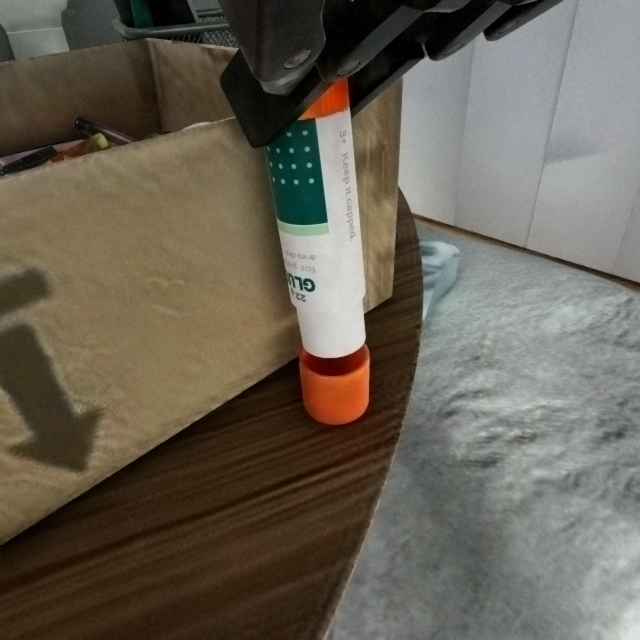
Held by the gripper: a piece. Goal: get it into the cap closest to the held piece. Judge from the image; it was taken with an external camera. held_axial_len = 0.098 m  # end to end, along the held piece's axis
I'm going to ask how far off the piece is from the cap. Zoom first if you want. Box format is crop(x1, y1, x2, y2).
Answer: crop(110, 50, 480, 420)
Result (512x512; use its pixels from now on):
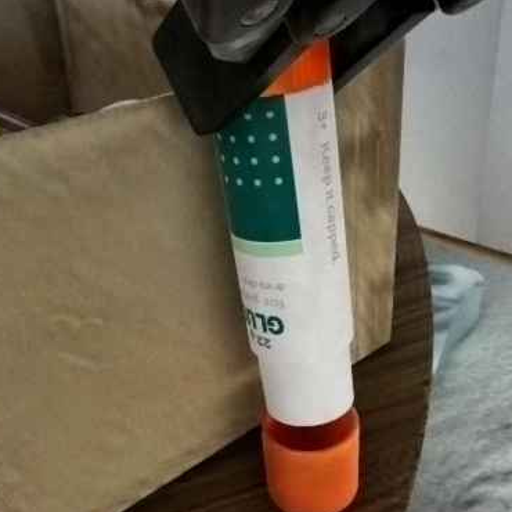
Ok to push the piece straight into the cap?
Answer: No. Tilt the piece's tail end 4° to the right and 5° toward the viewer, pivoting on its leading end. Move the piece 3.1 mm toward the viewer. Then guide it straight in.
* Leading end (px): (310, 400)
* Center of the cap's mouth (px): (309, 420)
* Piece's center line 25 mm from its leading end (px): (299, 317)
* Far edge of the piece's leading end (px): (309, 377)
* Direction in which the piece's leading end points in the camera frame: [0.12, 0.84, 0.52]
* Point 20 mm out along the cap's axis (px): (306, 359)
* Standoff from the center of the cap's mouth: 4.5 mm
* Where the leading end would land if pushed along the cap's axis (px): (310, 413)
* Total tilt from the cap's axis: 6°
